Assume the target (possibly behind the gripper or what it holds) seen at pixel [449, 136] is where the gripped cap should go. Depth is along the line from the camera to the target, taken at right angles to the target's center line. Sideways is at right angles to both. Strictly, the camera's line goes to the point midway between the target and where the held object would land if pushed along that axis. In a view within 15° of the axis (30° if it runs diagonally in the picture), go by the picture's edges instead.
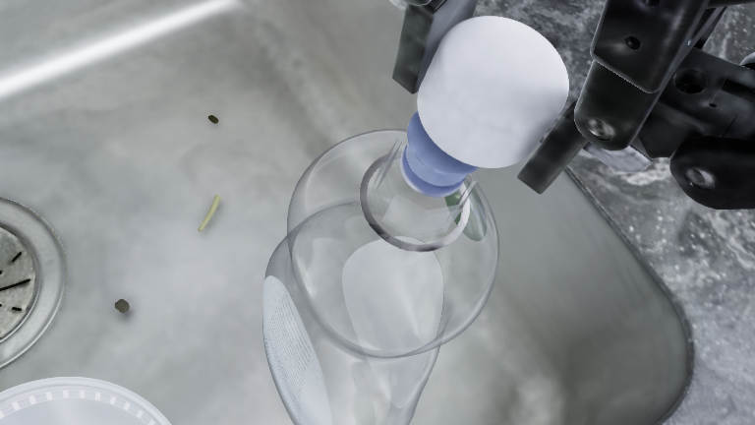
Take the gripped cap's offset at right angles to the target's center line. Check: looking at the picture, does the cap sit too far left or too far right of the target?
Too far right
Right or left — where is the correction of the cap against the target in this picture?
Left
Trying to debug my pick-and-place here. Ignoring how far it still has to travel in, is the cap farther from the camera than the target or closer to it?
Farther
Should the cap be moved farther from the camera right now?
No
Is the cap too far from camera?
Yes
